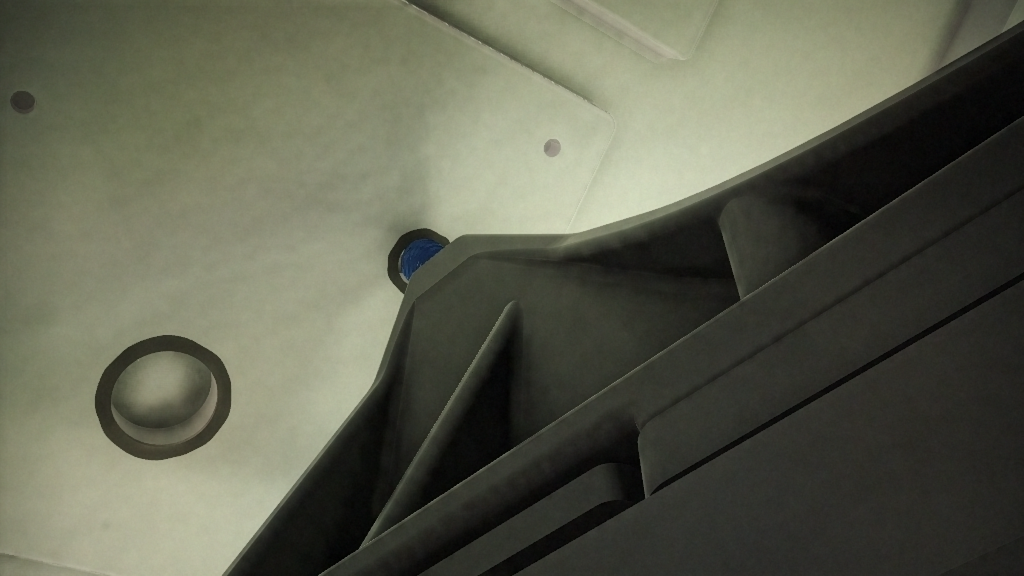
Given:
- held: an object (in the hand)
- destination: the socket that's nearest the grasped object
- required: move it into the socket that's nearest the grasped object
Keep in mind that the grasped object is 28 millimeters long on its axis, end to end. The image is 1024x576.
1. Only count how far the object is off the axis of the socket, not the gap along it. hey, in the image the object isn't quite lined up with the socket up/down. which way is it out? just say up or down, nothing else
up

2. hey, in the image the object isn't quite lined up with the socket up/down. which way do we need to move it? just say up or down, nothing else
down
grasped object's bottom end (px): [422, 260]
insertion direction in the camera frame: [-0.40, -0.28, 0.87]
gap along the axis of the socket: 5.2 mm
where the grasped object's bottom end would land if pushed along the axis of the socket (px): [412, 253]
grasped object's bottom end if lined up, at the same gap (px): [431, 271]
